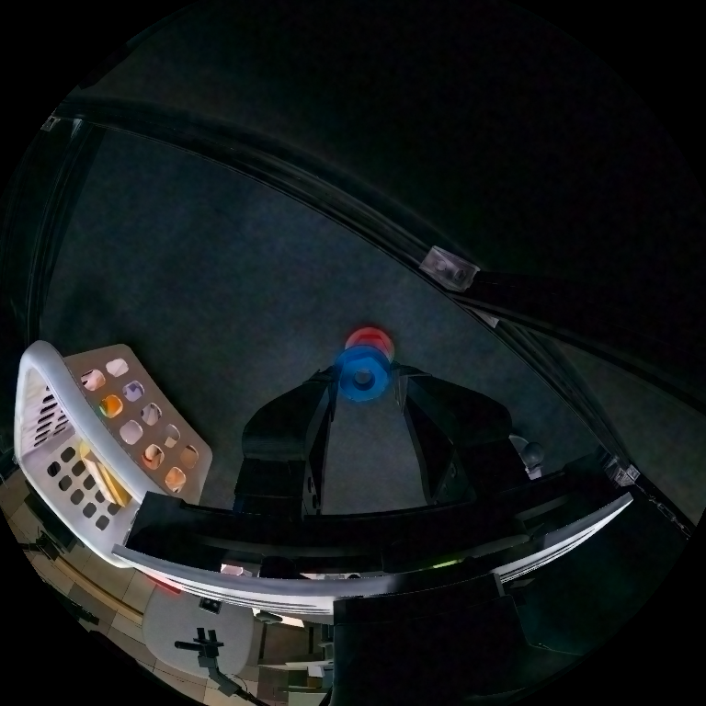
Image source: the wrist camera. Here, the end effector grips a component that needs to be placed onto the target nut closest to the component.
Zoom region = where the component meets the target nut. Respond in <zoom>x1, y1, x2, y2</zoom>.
<zoom>300, 300, 410, 410</zoom>
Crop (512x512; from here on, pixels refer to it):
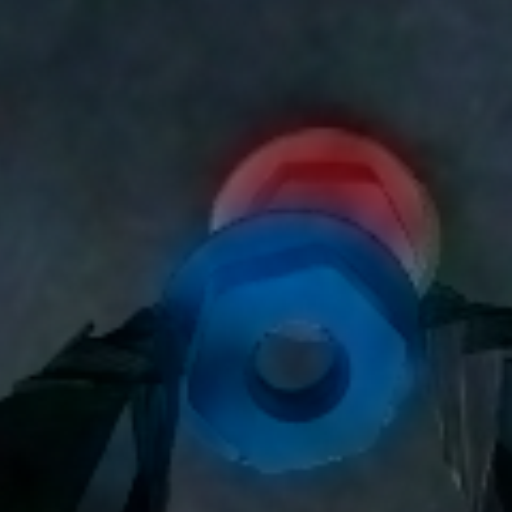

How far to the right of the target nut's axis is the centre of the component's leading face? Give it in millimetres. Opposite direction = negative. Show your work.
Leading end at (288, 339), target nut at (328, 260)
Gap along the axis ≈ 25.8 mm
Pushed straight on, it lands at (273, 273)
Its miss has a component of 56.5 px left
Scale that way ≈ 6.85 px/mm
Offset = 56.5 / 6.85 = 8.2 mm
=> -8.2

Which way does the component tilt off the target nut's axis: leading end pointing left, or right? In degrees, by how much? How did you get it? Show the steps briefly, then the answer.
Leading end at (288, 339)
10 mm back along its center line: (295, 365)
If it were straight, that would be at (295, 371)
The difference has a component of 2.0 px right
At about 8.43 px/mm, that's 2.0 / 8.43 = 0.2 mm
Its back end leans asin(0.2 / 10) = 1° that way, so its leading end points left
=> 1° left
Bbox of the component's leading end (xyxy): [153, 206, 422, 463]
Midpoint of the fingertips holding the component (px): (292, 325)
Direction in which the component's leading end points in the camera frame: [-0.06, -0.24, 0.97]
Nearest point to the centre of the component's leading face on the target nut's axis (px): (352, 324)
